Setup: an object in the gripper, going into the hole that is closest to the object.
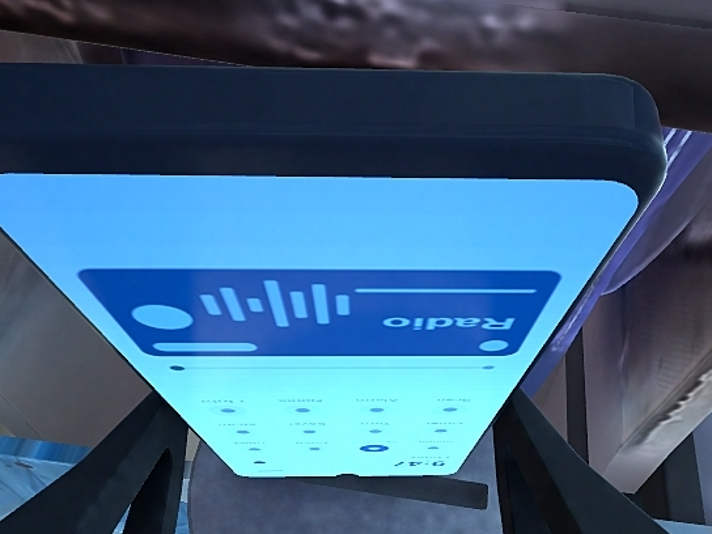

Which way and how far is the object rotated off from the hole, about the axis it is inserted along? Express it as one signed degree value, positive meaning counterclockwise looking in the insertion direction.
+9°
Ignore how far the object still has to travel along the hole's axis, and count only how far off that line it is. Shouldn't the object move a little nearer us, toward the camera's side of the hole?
No
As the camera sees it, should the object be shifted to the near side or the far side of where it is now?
the far side
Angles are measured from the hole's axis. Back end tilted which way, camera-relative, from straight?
Toward the camera.
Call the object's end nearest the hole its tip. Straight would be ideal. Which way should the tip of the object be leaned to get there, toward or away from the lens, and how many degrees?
Toward the lens, 12°
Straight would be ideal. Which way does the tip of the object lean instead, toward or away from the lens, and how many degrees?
Away from the lens, 12°
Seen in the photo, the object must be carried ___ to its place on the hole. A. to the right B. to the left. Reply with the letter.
A
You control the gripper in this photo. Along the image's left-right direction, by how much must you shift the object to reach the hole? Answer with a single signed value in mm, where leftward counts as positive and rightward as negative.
-13.1 mm
